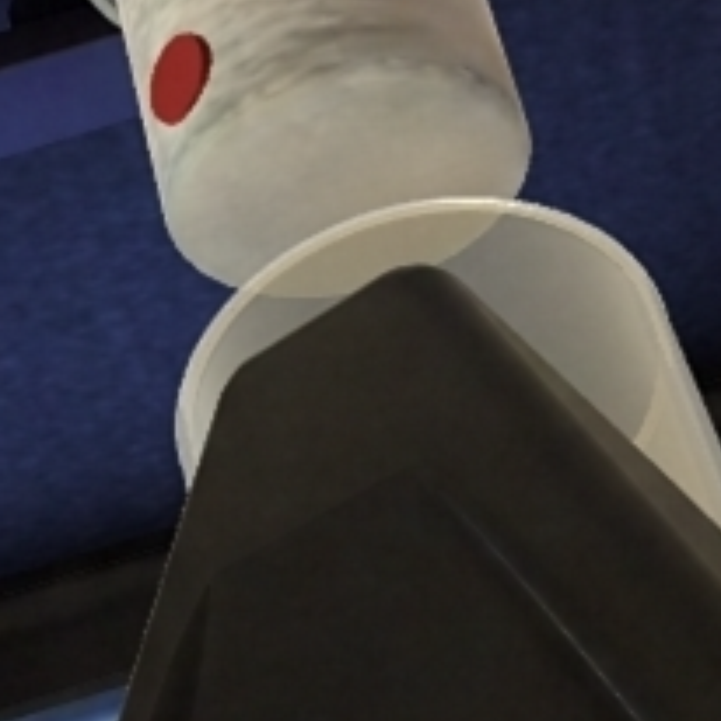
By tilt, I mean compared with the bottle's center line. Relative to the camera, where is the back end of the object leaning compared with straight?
Toward the camera

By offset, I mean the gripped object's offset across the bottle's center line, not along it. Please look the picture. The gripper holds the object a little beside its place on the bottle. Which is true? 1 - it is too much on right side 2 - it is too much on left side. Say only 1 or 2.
1
